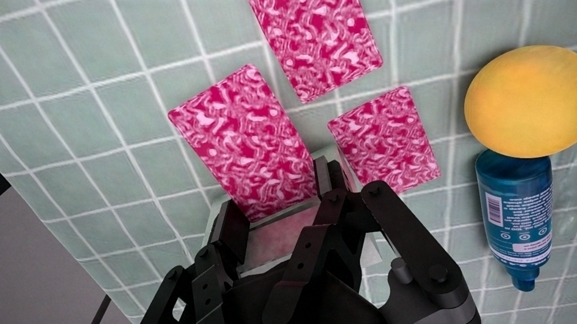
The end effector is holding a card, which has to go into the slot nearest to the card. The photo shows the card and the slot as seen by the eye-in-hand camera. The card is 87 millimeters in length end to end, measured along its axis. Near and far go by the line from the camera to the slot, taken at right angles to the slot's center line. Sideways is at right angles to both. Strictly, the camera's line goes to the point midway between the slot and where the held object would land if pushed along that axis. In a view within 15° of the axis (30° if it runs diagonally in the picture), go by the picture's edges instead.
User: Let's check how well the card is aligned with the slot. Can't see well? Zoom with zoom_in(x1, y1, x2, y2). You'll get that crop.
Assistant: zoom_in(130, 20, 390, 280)
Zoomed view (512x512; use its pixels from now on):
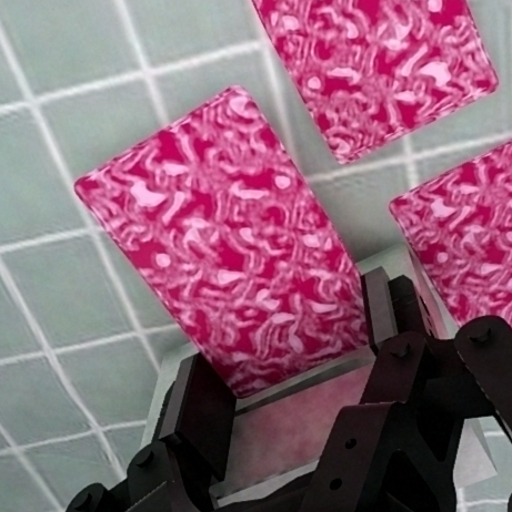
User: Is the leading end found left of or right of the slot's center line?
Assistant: right
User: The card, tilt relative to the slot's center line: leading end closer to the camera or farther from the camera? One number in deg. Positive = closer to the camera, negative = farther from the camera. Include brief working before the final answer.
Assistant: Leading end at (315, 368)
50 mm back along its center line: (230, 245)
If it were straight, that would be at (230, 249)
The difference has a component of 4.1 px farther from the camera
At about 1.39 px/mm, that's 4.1 / 1.39 = 2.9 mm
Its tail end leans asin(2.9 / 50) = 3° that way, so its leading end points closer to the camera
=> 3
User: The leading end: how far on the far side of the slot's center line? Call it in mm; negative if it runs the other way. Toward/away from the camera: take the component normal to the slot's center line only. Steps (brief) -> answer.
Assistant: Leading end at (315, 368), slot at (286, 391)
Gap along the axis ≈ 0.3 mm
Pushed straight in, it lands at (315, 368)
Its miss has a component of 0.2 px farther from the camera
Scale that way ≈ 1.87 px/mm
Offset = 0.2 / 1.87 = 0.1 mm
=> 0.1
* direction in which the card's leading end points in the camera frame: [0.48, 0.76, 0.43]
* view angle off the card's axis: 57°
